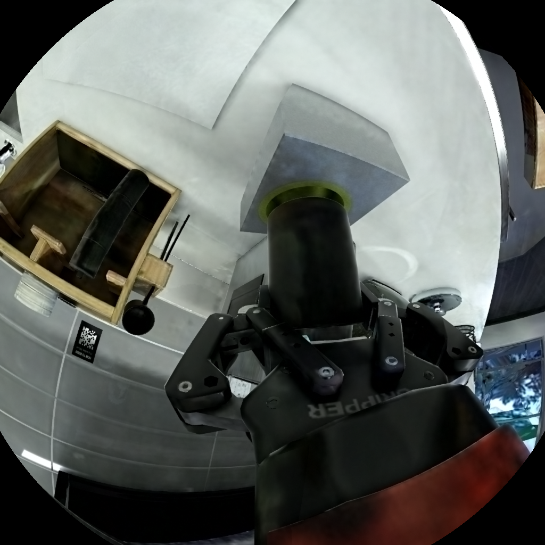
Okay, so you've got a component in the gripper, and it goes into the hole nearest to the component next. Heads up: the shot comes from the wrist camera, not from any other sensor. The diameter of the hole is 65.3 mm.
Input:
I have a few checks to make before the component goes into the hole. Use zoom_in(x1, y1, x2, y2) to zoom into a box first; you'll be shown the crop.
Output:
zoom_in(190, 130, 410, 350)
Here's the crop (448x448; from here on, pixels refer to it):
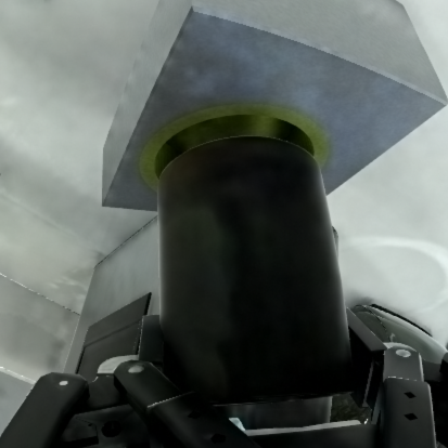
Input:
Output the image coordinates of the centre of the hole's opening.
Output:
(234, 164)
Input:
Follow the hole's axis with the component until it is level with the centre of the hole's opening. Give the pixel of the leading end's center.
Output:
(236, 160)
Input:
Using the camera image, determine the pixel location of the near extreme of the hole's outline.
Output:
(227, 115)
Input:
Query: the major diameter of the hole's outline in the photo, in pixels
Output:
160 px
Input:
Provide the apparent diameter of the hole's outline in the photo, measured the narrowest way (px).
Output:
85 px
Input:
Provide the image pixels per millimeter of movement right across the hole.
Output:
2.5
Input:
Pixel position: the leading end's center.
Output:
(238, 181)
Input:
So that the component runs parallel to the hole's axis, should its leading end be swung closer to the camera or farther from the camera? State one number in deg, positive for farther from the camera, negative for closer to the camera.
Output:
-1
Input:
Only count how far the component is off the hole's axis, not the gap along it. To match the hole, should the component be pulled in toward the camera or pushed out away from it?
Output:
Pushed out
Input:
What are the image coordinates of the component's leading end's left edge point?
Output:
(159, 190)
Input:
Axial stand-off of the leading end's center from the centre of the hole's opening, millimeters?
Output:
9.4 mm
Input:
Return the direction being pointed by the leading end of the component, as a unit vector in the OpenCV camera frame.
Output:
[-0.04, -0.96, 0.29]
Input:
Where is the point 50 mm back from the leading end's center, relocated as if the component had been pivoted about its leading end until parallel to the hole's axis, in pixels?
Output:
(253, 306)
